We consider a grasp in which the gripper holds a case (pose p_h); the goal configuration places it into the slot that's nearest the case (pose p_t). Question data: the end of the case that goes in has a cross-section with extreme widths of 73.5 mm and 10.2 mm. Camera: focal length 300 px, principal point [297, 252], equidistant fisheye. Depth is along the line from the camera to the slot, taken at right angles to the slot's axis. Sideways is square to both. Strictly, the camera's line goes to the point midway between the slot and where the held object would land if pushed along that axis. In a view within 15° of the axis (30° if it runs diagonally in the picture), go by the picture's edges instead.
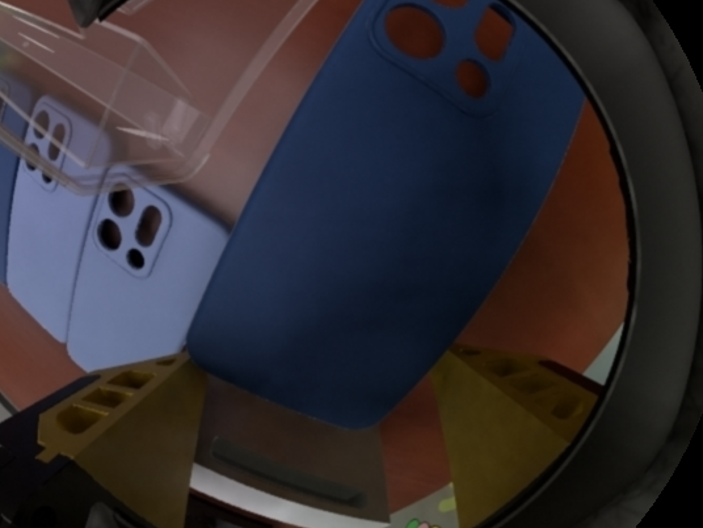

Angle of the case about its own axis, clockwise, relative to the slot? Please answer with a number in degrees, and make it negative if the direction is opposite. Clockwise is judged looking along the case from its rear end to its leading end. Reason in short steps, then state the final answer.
Across its leading end, its midline runs from [195, 358] to [352, 424]
Matched to the slot, that would run from [197, 357] to [352, 426]
So it's rolled about 2° counterclockwise
Answer: -2

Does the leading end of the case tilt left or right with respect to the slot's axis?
right
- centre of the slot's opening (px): [296, 480]
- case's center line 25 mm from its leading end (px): [314, 348]
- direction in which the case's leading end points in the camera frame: [-0.48, 0.83, 0.29]
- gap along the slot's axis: 29.2 mm
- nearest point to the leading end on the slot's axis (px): [340, 450]
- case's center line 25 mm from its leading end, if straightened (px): [318, 351]
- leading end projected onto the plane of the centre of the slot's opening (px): [243, 434]
